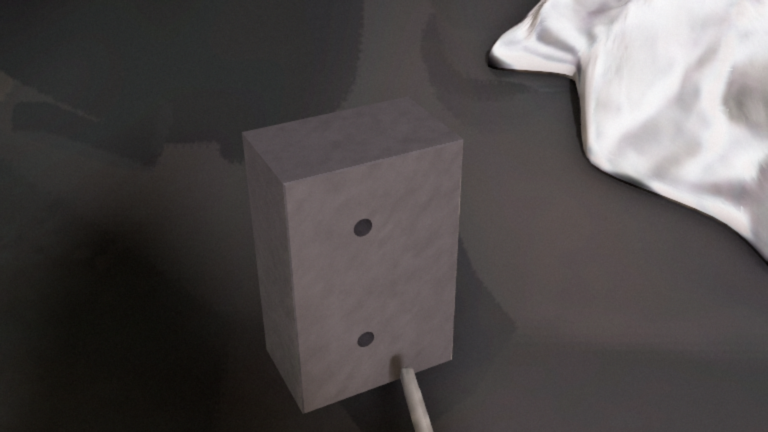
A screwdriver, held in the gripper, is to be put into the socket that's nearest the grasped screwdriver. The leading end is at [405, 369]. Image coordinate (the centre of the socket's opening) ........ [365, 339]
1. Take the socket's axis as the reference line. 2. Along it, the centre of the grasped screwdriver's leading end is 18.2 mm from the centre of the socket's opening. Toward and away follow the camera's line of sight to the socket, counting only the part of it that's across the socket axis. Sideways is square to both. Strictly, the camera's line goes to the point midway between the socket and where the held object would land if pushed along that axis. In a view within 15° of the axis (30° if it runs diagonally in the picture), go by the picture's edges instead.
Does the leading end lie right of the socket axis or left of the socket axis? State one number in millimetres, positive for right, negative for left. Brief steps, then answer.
Leading end at [405, 369], socket at [365, 339]
Gap along the axis ≈ 18.2 mm
Pushed straight in, it lands at [377, 333]
Its miss has a component of 13.2 px right
Scale that way ≈ 3.29 px/mm
Offset = 13.2 / 3.29 = 4.0 mm
Final answer: 4.0
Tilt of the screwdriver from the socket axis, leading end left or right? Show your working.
Leading end at [405, 369]
10 mm back along its center line: [412, 393]
If it were straight, that would be at [422, 392]
The difference has a component of 8.7 px left
At about 3.6 px/mm, that's 8.7 / 3.6 = 2.4 mm
Its tail end leans asin(2.4 / 10) = 14° that way, so its leading end points right
Final answer: right
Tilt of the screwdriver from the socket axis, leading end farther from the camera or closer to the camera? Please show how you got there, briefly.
Leading end at [405, 369]
10 mm back along its center line: [412, 393]
If it were straight, that would be at [422, 392]
The difference has a component of 3.2 px closer to the camera
At about 2.25 px/mm, that's 3.2 / 2.25 = 1.4 mm
Its tail end leans asin(1.4 / 10) = 8° that way, so its leading end points farther from the camera
Final answer: farther
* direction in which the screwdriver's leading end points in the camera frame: [-0.18, -0.51, 0.84]
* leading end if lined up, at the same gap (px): [393, 376]
